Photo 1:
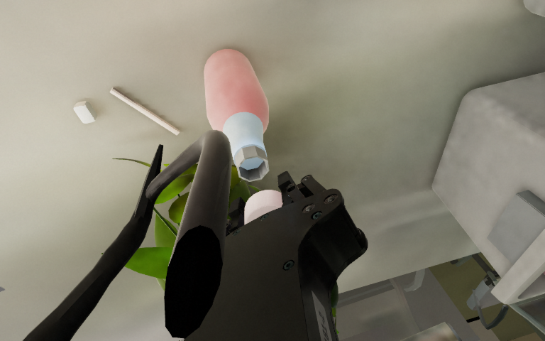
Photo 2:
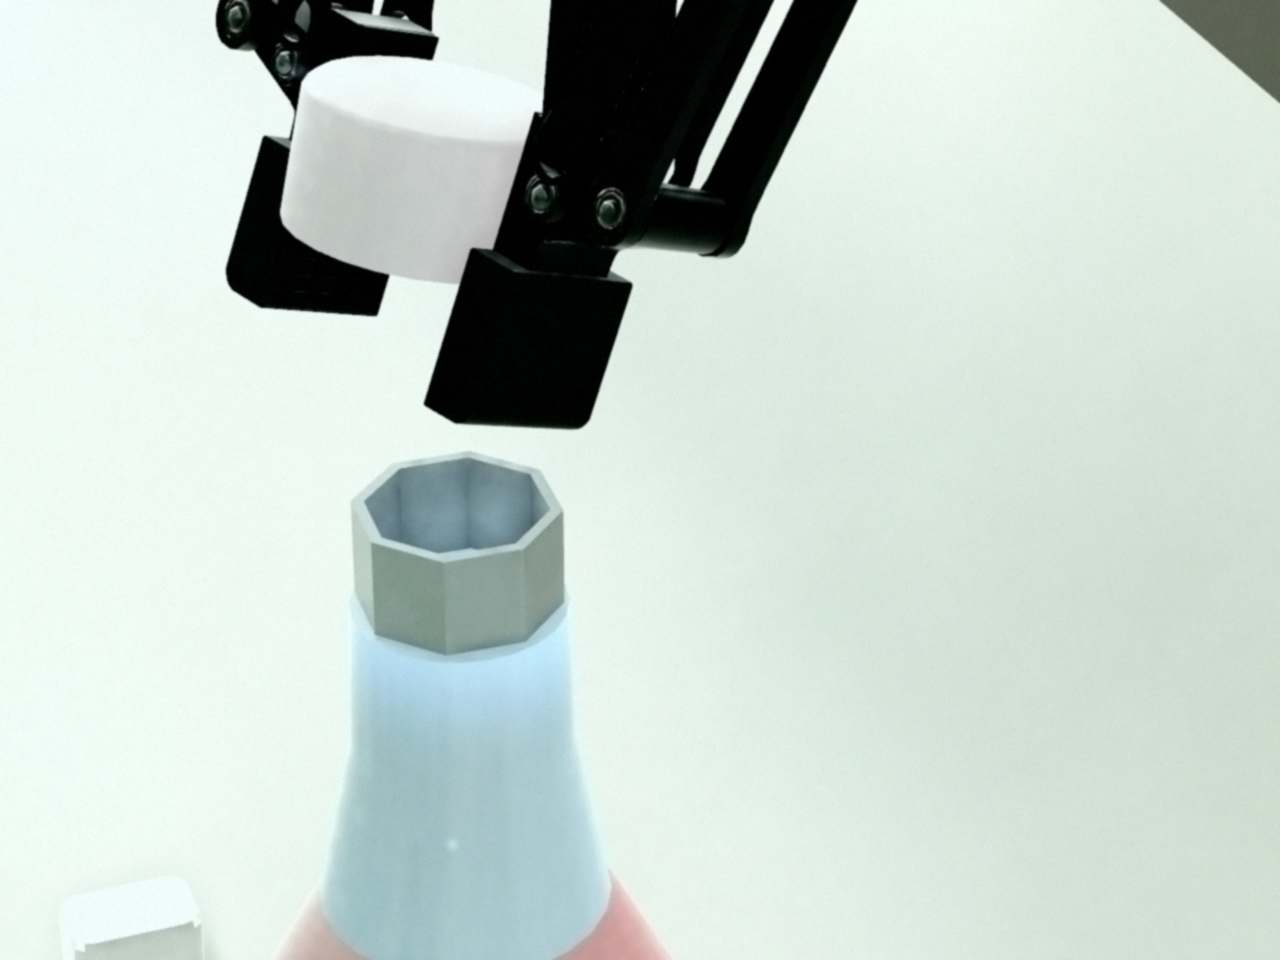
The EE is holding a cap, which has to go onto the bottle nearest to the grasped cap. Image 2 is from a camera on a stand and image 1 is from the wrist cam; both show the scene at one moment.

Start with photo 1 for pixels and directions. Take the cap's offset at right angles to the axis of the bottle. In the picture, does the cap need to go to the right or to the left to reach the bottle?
It needs to go to the left.
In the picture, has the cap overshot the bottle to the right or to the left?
It has overshot to the right.
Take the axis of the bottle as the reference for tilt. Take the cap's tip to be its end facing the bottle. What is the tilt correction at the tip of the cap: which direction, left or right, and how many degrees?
Left, 5°
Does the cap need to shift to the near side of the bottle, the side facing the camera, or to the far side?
near
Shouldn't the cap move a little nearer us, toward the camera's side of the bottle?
Yes
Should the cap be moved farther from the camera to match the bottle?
No
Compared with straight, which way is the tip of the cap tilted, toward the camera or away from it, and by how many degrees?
Away from the camera, 13°
